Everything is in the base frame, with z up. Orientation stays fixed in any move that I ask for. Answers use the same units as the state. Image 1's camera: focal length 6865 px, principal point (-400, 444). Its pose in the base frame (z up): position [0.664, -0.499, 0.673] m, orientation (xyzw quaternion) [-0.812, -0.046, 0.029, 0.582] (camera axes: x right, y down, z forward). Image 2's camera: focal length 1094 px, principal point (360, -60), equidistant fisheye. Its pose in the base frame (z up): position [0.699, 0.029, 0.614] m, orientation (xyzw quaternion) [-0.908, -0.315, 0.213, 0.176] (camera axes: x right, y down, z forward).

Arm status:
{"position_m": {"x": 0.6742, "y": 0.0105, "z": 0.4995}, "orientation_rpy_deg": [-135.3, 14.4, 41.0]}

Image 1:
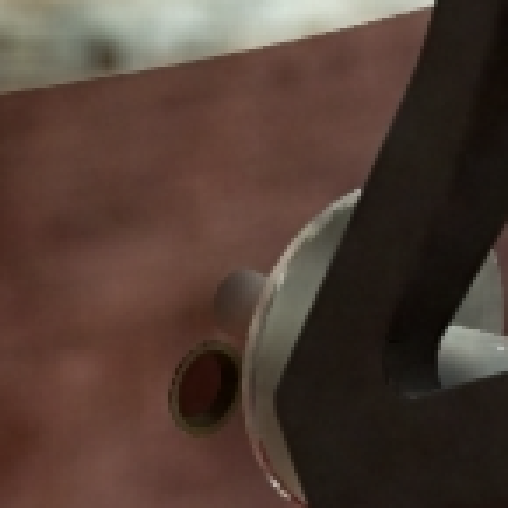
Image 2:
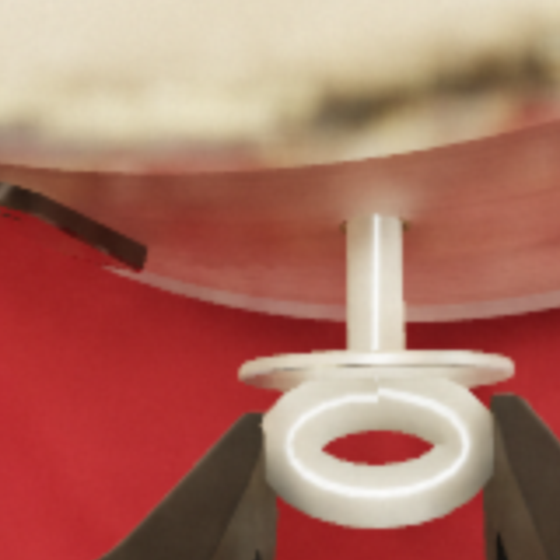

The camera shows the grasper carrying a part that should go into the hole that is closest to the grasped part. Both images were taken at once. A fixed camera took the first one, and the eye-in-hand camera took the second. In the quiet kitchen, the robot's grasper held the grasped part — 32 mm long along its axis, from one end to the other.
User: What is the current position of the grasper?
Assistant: {"x": 0.6742, "y": 0.0105, "z": 0.4995}
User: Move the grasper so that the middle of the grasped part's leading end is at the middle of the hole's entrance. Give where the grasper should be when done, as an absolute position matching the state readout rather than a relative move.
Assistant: {"x": 0.6722, "y": 0.0101, "z": 0.4922}
